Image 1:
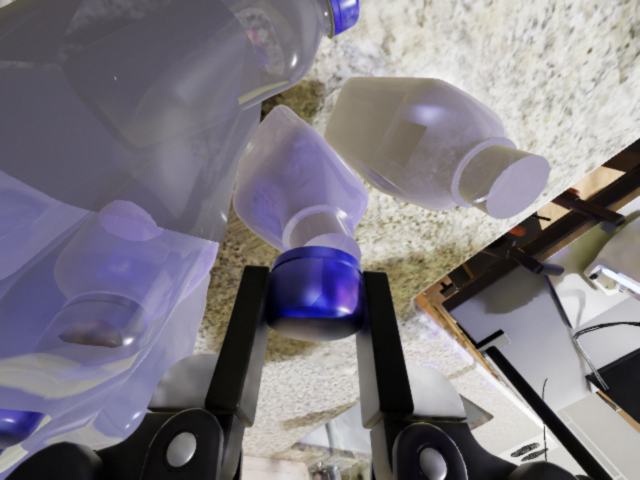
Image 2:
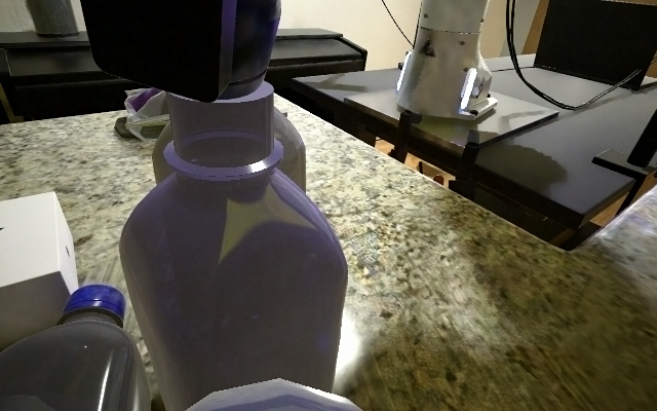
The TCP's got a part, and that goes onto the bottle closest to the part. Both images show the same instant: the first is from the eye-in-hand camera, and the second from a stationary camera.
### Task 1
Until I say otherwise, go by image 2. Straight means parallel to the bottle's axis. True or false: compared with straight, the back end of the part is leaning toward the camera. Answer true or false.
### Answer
true

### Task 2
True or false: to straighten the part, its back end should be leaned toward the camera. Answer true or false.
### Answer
false

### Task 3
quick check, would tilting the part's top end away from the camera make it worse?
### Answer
no

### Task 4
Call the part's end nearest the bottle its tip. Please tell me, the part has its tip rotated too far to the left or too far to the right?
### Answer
Too far to the left.

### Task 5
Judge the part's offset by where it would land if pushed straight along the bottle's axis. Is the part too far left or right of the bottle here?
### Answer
left

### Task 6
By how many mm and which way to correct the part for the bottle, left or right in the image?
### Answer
4.9 mm right

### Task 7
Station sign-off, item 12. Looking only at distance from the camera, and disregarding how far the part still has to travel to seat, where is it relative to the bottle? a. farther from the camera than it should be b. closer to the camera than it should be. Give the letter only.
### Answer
b
